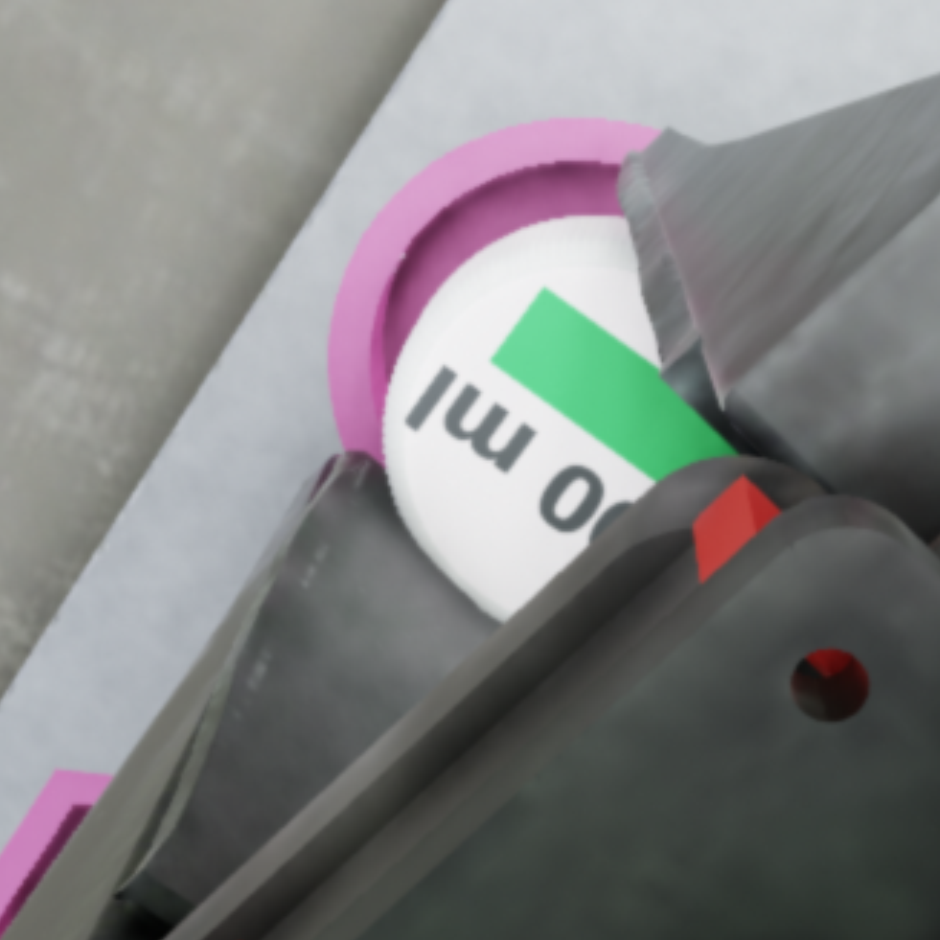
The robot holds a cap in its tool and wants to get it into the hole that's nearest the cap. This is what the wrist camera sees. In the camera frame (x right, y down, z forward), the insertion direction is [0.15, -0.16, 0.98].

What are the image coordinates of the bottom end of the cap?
(597, 413)
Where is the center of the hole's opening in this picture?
(580, 372)
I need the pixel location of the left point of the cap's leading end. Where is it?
(402, 368)
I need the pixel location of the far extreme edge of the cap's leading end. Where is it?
(556, 602)
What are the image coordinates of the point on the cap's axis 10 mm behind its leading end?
(589, 442)
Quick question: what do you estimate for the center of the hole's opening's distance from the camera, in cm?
17.9 cm
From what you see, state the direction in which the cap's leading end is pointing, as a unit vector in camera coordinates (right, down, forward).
[0.15, -0.10, 0.98]
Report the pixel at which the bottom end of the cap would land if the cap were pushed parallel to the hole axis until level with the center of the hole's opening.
(604, 376)
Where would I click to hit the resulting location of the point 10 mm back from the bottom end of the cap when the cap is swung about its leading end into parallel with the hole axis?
(589, 450)
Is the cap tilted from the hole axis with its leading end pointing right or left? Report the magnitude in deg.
right, 1°
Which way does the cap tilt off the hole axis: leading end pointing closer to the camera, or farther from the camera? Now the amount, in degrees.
farther, 4°
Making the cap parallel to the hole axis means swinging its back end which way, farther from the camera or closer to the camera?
farther
